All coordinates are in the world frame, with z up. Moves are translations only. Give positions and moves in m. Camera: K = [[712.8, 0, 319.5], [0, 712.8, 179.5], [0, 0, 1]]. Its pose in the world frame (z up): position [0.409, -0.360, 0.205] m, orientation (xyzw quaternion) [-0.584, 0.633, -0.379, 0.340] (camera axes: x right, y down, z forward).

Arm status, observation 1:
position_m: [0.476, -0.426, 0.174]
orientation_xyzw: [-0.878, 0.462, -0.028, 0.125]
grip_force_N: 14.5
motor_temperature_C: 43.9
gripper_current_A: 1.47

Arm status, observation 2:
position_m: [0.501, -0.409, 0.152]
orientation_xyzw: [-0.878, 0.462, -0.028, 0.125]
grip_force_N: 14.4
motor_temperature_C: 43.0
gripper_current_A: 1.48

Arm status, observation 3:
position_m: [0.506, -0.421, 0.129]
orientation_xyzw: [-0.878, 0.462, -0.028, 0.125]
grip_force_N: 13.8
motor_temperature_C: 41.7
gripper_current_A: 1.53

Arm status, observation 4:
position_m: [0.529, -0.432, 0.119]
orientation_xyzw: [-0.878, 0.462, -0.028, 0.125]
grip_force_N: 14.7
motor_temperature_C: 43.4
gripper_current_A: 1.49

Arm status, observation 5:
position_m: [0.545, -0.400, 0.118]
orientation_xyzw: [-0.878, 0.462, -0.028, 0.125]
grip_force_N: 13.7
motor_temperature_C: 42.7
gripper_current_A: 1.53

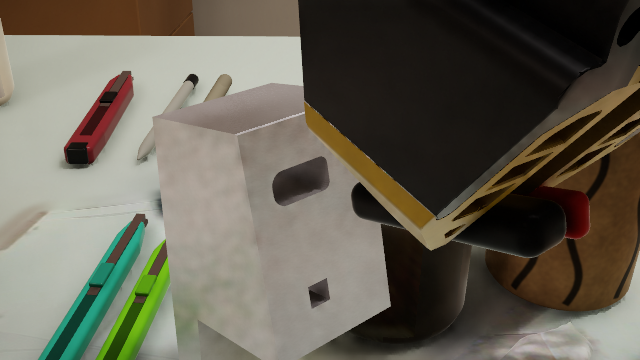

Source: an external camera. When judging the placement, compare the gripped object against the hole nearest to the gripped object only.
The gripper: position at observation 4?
[0.529, -0.432, 0.119]
